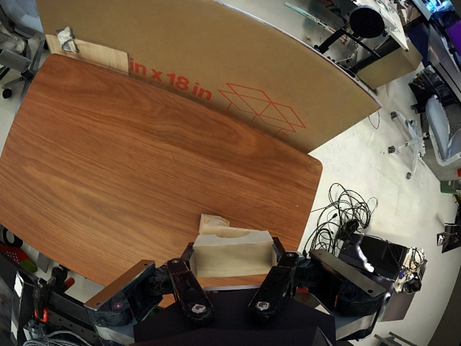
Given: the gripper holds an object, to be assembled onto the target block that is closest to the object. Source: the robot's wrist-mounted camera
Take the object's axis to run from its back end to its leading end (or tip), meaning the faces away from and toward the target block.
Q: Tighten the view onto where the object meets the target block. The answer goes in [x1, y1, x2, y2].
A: [170, 190, 280, 300]
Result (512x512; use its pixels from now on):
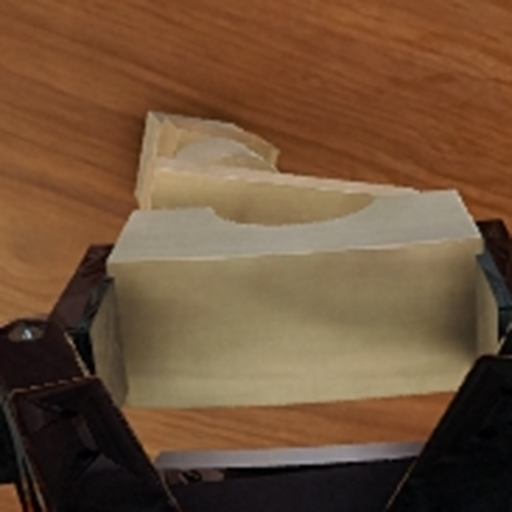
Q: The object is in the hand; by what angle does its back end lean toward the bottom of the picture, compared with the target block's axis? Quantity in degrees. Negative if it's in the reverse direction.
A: 5
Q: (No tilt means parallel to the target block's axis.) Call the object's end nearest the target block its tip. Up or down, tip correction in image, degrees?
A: Down 5°
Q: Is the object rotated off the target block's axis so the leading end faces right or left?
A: right
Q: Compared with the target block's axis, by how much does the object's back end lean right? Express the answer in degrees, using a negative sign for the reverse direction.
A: -15
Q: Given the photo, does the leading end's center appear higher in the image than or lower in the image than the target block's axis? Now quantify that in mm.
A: 0.1 mm lower
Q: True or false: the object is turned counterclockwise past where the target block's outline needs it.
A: True
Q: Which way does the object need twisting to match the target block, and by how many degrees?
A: Clockwise, 14°
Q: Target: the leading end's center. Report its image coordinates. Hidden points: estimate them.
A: (298, 270)
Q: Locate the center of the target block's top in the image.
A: (291, 253)
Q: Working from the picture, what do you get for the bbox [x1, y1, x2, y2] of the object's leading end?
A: [131, 187, 460, 342]
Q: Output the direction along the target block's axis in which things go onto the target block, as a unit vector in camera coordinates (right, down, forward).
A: [-0.25, 0.06, 0.97]
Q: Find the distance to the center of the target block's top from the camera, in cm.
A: 20.2 cm
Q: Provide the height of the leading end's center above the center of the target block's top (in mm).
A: 11.6
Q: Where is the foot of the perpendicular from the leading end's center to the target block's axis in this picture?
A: (307, 269)
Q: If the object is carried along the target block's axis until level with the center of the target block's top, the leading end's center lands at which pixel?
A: (283, 254)
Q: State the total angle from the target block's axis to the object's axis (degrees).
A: 16
